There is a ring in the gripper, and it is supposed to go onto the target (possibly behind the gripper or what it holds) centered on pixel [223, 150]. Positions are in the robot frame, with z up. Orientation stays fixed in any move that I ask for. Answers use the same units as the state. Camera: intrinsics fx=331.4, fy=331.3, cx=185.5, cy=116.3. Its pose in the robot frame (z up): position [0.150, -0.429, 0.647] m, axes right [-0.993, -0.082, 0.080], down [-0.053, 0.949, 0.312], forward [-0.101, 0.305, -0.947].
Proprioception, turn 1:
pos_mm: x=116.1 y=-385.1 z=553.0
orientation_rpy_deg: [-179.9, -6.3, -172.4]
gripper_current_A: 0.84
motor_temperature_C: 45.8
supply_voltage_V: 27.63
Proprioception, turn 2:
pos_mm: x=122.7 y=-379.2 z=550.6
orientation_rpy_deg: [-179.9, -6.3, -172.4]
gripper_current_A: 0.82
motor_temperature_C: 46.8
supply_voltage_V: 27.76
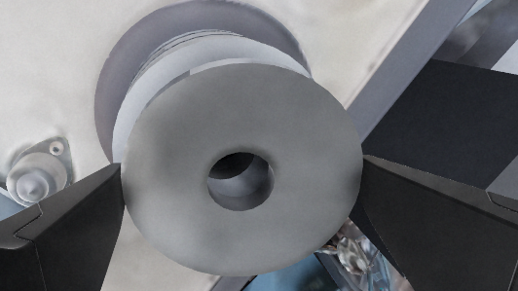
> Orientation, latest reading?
[-179.9, -6.3, -172.4]

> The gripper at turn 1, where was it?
x=116.1 y=-385.1 z=553.0

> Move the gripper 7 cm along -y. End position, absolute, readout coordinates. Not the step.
x=122.7 y=-449.2 z=550.6
